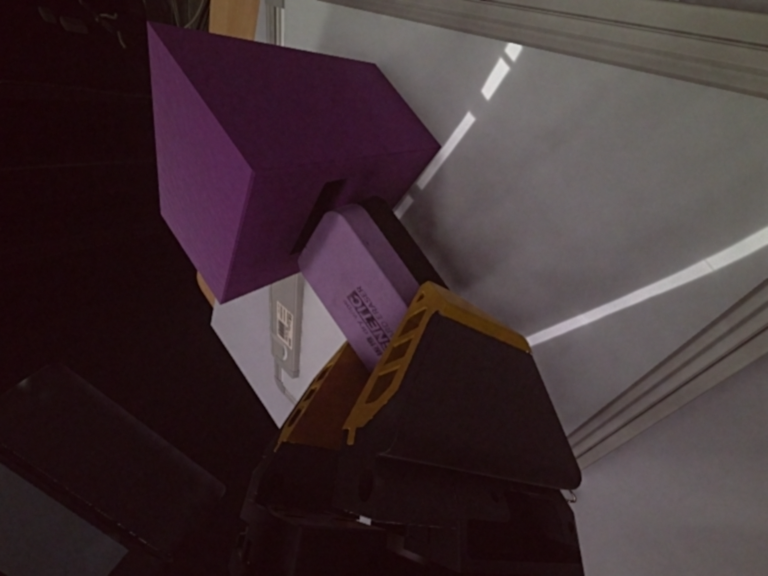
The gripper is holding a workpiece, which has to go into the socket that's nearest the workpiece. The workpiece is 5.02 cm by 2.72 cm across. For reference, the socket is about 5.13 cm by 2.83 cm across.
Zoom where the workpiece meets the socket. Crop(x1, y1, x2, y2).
crop(160, 90, 430, 360)
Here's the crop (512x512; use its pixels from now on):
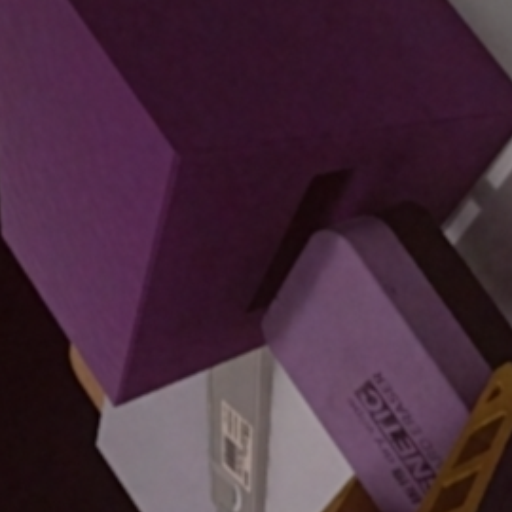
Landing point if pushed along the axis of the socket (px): (318, 248)
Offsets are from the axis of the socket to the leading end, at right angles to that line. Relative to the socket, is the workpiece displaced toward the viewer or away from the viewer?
Away from the viewer
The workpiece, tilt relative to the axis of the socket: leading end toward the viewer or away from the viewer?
Toward
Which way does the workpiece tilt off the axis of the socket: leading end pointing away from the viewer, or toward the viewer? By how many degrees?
3 degrees toward
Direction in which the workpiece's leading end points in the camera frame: [-0.58, -0.81, 0.06]
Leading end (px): (325, 258)
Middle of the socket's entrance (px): (321, 240)
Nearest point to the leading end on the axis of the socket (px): (329, 251)
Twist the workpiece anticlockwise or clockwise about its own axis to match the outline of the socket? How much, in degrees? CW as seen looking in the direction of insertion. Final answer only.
0 degrees
